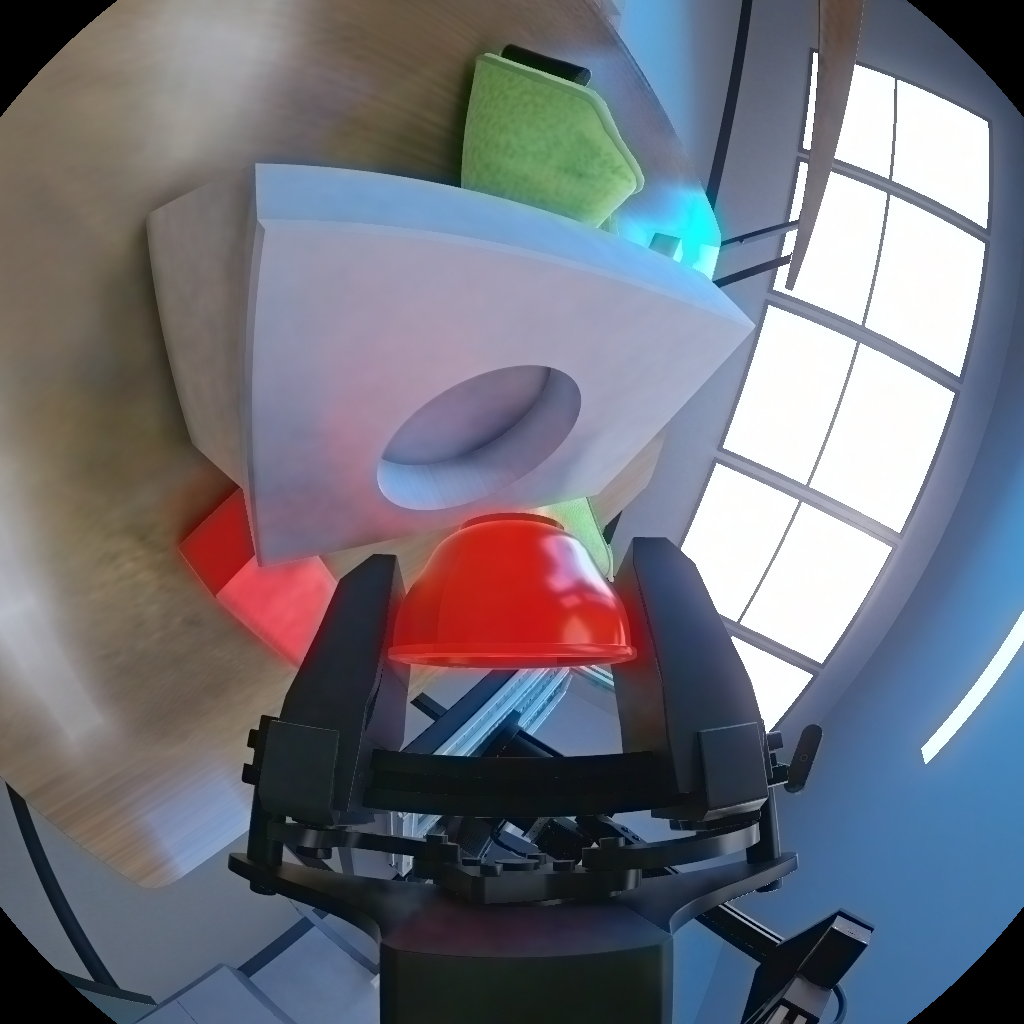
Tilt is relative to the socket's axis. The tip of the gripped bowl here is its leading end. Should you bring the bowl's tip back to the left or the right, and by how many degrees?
The left, 25.2°
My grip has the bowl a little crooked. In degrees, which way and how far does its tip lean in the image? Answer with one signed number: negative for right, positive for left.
-25.2°
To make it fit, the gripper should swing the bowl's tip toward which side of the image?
Left
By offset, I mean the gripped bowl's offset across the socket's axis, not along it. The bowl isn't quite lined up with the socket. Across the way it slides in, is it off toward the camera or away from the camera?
away
